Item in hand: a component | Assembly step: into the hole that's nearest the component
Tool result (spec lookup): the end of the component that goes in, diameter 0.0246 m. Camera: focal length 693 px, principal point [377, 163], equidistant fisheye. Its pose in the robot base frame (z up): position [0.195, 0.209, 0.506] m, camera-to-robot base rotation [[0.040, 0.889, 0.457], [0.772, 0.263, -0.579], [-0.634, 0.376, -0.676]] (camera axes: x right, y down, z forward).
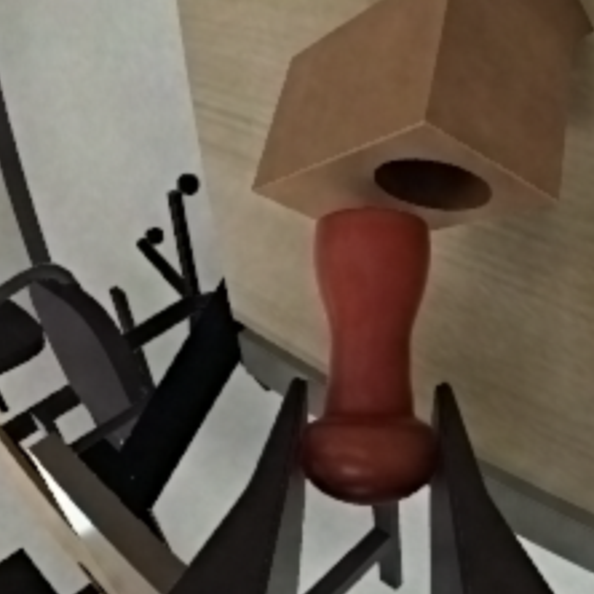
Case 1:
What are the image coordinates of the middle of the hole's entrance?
[432, 186]

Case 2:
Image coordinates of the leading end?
[372, 225]

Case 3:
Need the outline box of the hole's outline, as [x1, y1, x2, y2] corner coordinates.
[373, 158, 492, 210]

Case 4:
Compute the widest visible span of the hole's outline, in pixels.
120 px

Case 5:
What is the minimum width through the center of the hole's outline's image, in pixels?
48 px

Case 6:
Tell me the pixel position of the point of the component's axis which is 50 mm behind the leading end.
[368, 467]

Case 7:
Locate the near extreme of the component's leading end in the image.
[374, 205]

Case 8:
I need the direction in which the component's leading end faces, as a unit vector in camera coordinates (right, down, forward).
[0.01, -0.92, 0.40]

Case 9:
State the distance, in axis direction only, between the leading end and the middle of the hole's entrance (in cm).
1.01 cm

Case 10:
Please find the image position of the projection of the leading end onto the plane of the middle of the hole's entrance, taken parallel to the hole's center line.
[381, 182]

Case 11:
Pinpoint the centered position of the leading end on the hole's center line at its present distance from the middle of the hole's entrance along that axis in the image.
[424, 230]

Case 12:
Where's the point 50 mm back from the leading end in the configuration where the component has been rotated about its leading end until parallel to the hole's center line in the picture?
[319, 461]

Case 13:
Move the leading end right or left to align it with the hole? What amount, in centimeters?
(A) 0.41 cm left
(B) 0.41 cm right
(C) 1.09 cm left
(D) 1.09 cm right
D

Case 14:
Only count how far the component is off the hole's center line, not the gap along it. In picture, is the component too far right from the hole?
No

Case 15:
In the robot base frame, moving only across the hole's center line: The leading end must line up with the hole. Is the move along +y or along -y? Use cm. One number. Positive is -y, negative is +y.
-1.05

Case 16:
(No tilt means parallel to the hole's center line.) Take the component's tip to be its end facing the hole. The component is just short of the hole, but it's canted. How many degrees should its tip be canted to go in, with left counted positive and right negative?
-10.8°

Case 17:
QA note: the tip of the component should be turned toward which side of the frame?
Right

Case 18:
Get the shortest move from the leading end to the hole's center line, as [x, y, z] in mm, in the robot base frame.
[-0.4, 10.5, -4.2]

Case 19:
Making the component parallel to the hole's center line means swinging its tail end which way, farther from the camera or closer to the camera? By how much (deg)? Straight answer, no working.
Closer, 0.7°

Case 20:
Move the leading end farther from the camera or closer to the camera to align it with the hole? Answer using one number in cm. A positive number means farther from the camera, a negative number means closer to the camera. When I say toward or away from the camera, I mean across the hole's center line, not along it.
-0.31

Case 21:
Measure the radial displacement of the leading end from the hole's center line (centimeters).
1.13 cm
